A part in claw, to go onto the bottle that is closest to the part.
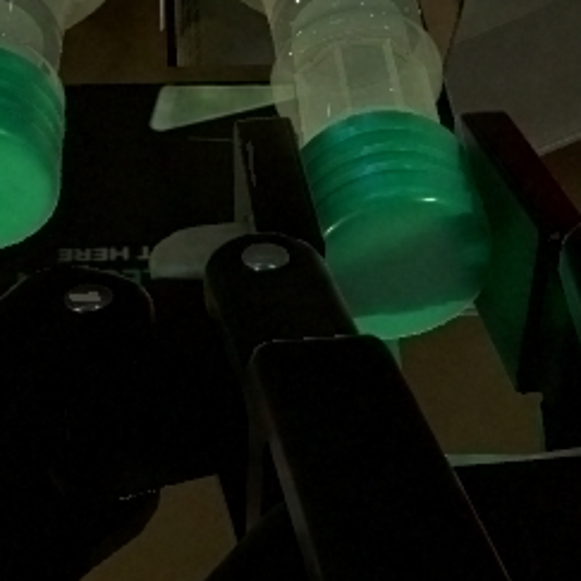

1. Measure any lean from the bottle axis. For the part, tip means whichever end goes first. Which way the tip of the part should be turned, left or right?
It should be turned to the right.

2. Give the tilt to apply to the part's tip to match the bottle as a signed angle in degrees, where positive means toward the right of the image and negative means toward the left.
+1.7°

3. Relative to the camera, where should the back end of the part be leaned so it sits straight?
Away from the camera
